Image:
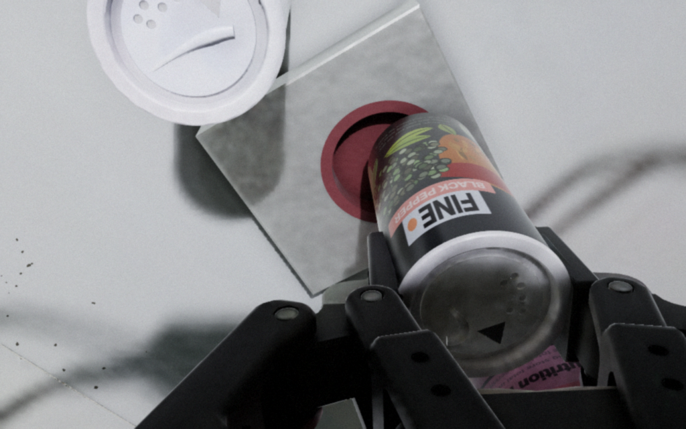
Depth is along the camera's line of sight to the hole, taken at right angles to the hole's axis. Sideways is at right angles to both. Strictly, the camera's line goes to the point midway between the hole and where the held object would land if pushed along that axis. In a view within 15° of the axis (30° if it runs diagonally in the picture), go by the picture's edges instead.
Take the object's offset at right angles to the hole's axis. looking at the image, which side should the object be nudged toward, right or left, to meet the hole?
left
